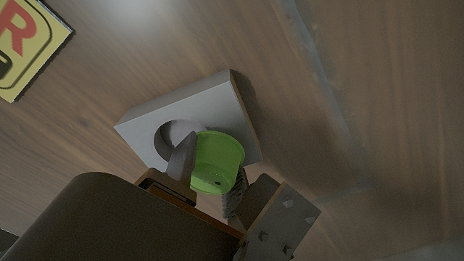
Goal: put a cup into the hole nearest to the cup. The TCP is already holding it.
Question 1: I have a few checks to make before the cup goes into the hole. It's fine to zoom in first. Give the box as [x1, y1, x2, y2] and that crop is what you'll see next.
[110, 50, 320, 260]
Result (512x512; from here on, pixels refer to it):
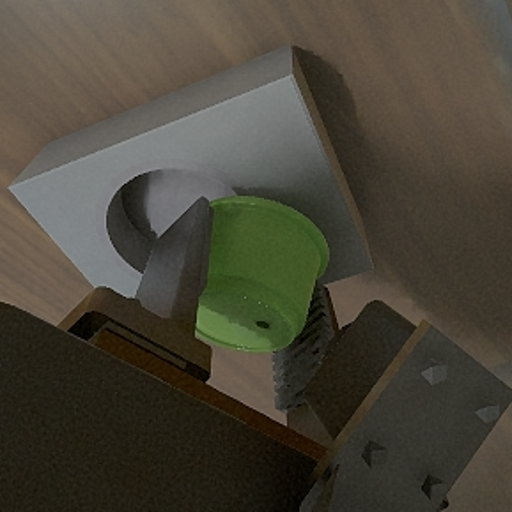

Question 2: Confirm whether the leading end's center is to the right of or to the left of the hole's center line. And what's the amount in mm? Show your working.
Leading end at (258, 244), hole at (181, 231)
Gap along the axis ≈ 7.7 mm
Pushed straight in, it lands at (259, 231)
Its miss has a component of 76.6 px right
Scale that way ≈ 2.78 px/mm
Offset = 76.6 / 2.78 = 27.6 mm
Answer: right, 27.6 mm

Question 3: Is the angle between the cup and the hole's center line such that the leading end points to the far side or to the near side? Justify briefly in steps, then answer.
If it were straight, the cup would be seen about 39° from end-on
It's seen about 54° from end-on
Its back end leans 54 - 39 = 15° to the far side, so its leading end points to the near side
Answer: near side

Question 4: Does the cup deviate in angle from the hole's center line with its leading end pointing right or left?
right
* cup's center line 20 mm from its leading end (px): (244, 293)
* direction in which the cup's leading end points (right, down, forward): [0.17, -0.71, 0.68]
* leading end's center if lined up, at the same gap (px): (177, 245)
